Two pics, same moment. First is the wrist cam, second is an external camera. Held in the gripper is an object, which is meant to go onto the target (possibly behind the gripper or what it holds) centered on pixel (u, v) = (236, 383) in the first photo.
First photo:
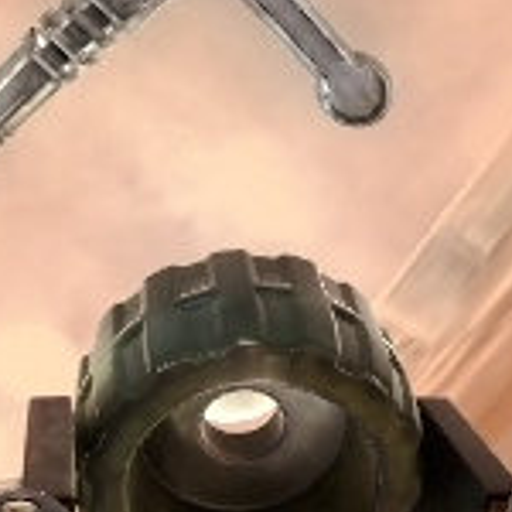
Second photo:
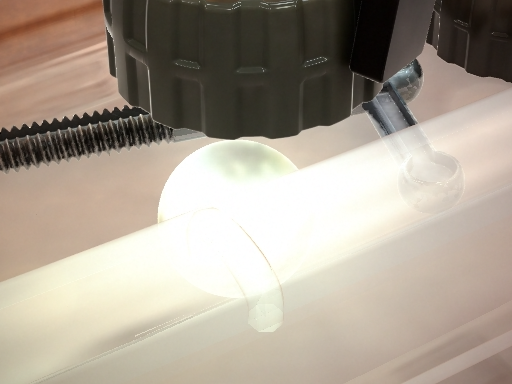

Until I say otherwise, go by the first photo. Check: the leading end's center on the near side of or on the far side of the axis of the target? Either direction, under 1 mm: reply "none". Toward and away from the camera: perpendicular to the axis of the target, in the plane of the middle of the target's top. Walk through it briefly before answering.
The first photo: leading end at (238, 396), target at (236, 383)
The second photo: leading end at (249, 61), target at (237, 157)
Let g be the gap along the axis, d the offset away from the first photo's camera, and s the offset to the right in the first photo
s ≈ -0.1 mm
In the first photo it looks 2.6 mm out along the axis: 0.55 g + 0.83 d = 2.6
In the second photo it looks 21.0 mm out along the axis: 0.78 g - 0.6 d - 0.18 s = 21.0
Solving: g = 19.4 mm, d = -9.7 mm
Answer: Near side
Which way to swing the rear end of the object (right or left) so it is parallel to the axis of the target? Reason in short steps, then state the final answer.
Leading end at (238, 396)
20 mm back along its center line: (247, 460)
If it were straight, that would be at (251, 461)
The difference has a component of 3.1 px left
At about 5.87 px/mm, that's 3.1 / 5.87 = 0.5 mm
Its rear end leans asin(0.5 / 20) = 1° that way, so its leading end points right
Answer: Right
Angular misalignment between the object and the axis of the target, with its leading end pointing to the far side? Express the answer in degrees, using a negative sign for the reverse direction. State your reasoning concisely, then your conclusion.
If it were straight, the object would be seen about 34° from end-on
It's seen about 33° from end-on
Its rear end leans 34 - 33 = 1° to the near side, so its leading end points to the far side
Answer: 1
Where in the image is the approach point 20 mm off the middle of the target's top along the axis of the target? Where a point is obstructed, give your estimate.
(247, 439)
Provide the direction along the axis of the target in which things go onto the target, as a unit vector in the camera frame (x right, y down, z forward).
[0.07, -0.53, 0.84]
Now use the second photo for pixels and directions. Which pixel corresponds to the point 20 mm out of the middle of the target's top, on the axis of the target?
(236, 83)
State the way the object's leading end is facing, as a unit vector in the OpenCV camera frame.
[0.01, 0.78, 0.62]
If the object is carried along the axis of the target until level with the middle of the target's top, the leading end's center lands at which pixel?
(249, 132)
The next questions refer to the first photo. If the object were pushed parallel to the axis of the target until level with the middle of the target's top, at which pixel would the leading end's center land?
(227, 344)
